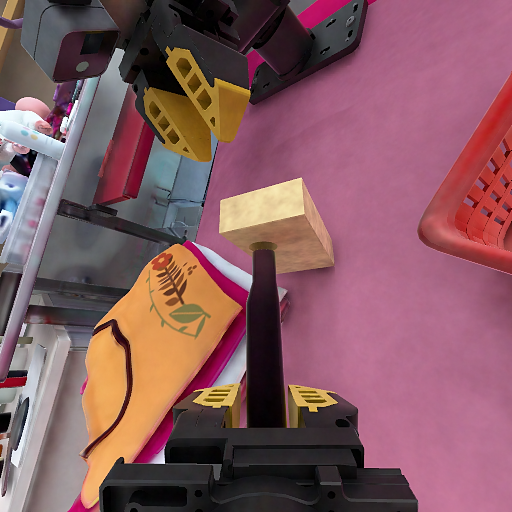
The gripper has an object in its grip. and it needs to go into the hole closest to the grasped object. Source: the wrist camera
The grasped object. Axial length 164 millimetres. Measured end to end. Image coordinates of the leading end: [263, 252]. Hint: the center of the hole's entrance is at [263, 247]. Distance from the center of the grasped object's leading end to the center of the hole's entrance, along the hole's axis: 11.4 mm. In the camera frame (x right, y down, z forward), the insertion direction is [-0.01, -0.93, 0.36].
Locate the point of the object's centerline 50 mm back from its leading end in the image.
[263, 319]
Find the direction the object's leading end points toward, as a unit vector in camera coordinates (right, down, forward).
[0.01, -0.94, 0.35]
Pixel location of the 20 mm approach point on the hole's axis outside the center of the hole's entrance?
[263, 269]
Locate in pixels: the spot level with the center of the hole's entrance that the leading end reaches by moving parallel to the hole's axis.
[263, 238]
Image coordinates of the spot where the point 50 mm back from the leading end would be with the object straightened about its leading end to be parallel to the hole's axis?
[265, 319]
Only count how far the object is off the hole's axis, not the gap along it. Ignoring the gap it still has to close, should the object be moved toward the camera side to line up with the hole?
No
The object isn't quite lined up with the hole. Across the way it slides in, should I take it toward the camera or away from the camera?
away
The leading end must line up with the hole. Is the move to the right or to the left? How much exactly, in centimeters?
0.0 cm
